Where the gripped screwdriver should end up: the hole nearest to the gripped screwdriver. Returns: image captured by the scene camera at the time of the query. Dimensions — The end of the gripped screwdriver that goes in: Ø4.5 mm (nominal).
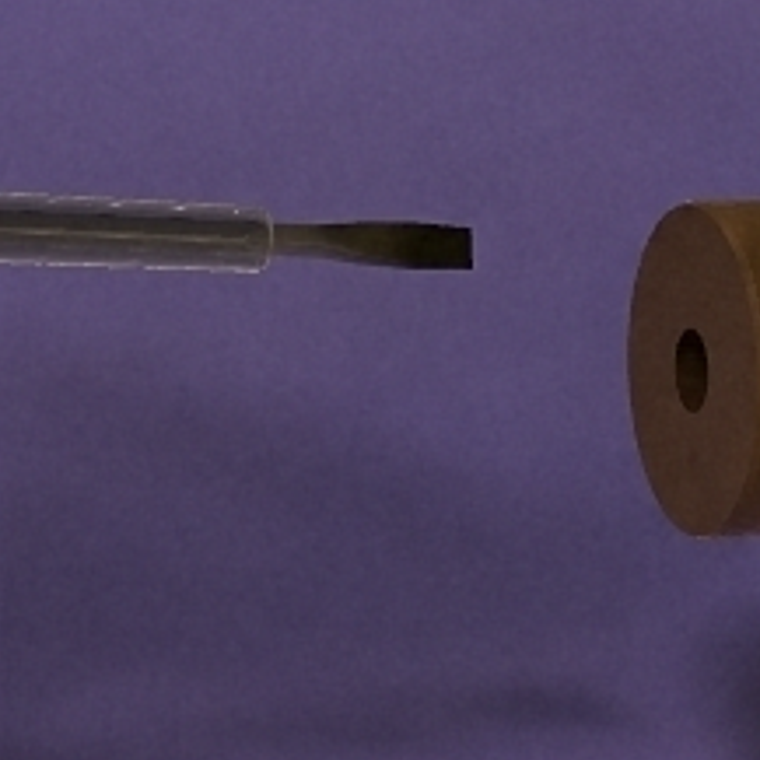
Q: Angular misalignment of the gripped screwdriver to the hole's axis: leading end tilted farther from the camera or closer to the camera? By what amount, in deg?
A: closer, 2°
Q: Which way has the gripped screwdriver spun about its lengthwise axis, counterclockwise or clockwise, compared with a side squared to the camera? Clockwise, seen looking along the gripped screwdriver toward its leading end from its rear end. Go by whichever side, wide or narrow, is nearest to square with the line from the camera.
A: counterclockwise
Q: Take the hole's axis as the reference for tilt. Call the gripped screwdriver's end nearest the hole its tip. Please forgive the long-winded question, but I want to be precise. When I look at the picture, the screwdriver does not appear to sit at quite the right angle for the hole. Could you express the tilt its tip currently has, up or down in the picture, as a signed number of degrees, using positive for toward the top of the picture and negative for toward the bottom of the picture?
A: -4°
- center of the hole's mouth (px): (691, 370)
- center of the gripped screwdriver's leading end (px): (470, 248)
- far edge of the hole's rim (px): (675, 371)
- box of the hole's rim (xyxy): [675, 327, 708, 413]
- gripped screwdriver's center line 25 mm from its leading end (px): (109, 232)
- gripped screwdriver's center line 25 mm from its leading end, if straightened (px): (113, 260)
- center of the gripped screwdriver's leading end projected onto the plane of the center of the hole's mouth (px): (684, 241)
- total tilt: 5°
